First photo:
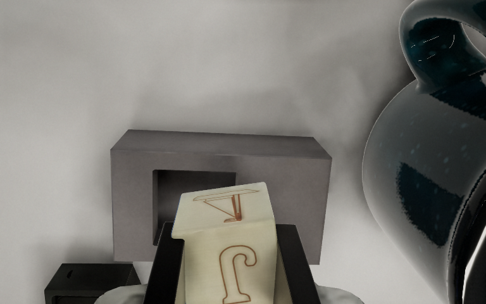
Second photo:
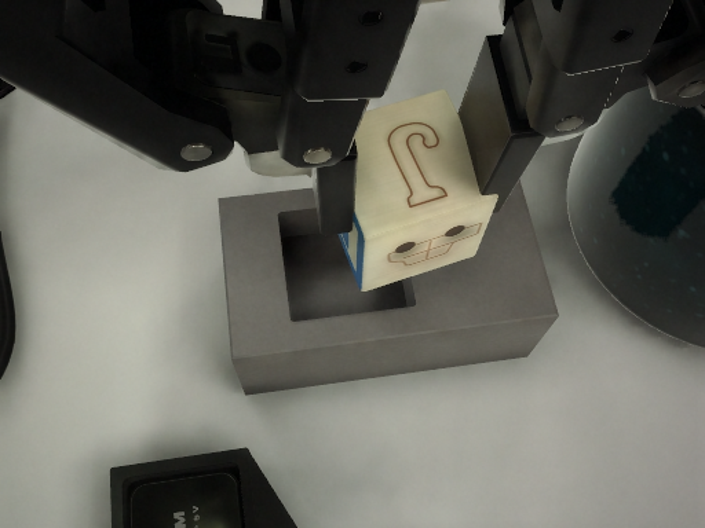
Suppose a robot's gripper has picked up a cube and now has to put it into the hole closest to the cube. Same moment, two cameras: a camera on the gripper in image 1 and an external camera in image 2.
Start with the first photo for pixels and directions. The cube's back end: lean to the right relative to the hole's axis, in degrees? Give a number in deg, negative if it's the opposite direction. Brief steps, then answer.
Leading end at x=229, y=224
20 mm back along its center line: x=229, y=254
If it were straight, that would be at x=230, y=253
The difference has a component of 1.2 px to the left
At about 3.21 px/mm, that's 1.2 / 3.21 = 0.4 mm
Its back end leans asin(0.4 / 20) = 1° that way, so its leading end points to the right
Answer: -1
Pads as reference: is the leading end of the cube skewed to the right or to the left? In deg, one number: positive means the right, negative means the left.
1
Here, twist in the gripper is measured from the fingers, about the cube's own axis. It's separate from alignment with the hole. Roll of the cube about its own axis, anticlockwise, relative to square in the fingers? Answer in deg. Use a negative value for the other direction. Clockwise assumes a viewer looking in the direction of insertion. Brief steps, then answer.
Across its leading end, its midline runs from x=187, y=230 to x=270, y=218
Square in the fingers, that would run from x=187, y=223 to x=270, y=225
So it's rolled about 10° anticlockwise
Answer: 10
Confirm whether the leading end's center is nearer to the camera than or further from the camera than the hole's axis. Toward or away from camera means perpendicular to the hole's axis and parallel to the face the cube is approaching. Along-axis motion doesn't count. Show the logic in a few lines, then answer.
The first photo: leading end at x=229, y=224, hole at x=194, y=209
The second photo: leading end at x=397, y=223, hole at x=345, y=257
Let g be the gap along the axis, d the offset away from the first photo's camera, and s the offset to the right in the first photo
s ≈ 12.9 mm
In the first photo it looks 3.9 mm out along the axis: 0.41 g + 0.91 d - 0.09 s = 3.9
In the second photo it looks 9.1 mm out along the axis: 0.44 g - 0.88 d + 0.17 s = 9.1
Solving: g = 14.1 mm, d = -0.8 mm
Answer: Nearer
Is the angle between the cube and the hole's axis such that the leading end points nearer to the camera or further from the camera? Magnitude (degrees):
1° nearer
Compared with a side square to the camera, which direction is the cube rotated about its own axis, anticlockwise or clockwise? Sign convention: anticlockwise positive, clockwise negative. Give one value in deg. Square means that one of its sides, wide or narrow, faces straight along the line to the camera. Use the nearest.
7
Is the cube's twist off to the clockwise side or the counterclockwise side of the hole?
counterclockwise
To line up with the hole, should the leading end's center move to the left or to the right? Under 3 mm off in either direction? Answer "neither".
Left
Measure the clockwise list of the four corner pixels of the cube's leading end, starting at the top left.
x=180, y=192, x=265, y=180, x=274, y=254, x=194, y=265
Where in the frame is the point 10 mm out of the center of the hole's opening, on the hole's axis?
x=193, y=221
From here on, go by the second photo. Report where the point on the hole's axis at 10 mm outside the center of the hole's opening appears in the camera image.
x=345, y=240
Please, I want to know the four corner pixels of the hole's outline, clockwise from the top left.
x=277, y=212, x=395, y=198, x=416, y=306, x=290, y=322
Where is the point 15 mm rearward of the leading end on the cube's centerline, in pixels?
x=401, y=193
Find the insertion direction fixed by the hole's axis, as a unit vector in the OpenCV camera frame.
[-0.03, 0.43, 0.90]
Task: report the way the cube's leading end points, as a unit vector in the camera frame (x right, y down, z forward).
[-0.01, 0.40, 0.91]
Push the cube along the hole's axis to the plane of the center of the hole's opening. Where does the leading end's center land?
x=392, y=248
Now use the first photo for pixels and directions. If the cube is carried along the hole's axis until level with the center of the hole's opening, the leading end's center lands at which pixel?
x=228, y=208
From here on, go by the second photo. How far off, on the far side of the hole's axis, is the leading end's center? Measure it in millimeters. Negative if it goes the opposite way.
4.1
